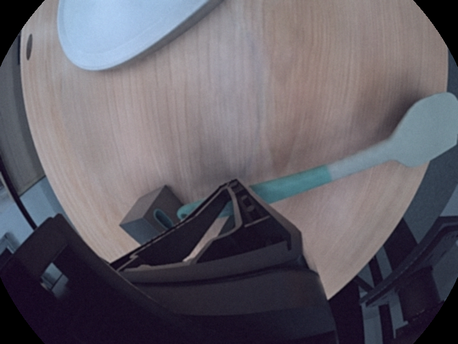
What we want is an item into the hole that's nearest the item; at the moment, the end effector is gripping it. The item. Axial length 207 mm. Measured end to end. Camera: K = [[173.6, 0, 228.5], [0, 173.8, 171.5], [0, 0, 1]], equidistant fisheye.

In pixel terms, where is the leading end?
(179, 216)
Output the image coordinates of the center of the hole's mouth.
(163, 220)
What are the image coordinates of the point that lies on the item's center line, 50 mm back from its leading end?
(237, 201)
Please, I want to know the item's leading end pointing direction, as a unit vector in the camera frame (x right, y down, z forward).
[-0.83, 0.32, 0.45]
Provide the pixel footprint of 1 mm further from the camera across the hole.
1.0
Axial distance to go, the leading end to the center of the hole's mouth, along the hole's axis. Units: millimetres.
9.3 mm
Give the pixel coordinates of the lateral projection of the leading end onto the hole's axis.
(171, 217)
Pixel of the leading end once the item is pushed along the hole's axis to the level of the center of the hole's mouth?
(172, 218)
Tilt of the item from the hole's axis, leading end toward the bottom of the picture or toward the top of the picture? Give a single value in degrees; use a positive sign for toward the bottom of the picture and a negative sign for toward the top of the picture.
-2
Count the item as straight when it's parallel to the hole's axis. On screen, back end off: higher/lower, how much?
Lower, 2°
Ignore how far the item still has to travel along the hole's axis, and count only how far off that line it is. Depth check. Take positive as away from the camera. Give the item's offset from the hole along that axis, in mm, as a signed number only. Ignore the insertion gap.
+8.5
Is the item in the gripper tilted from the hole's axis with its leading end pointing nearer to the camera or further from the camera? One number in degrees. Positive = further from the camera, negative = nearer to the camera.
1
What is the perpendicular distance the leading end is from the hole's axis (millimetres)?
8.5 mm
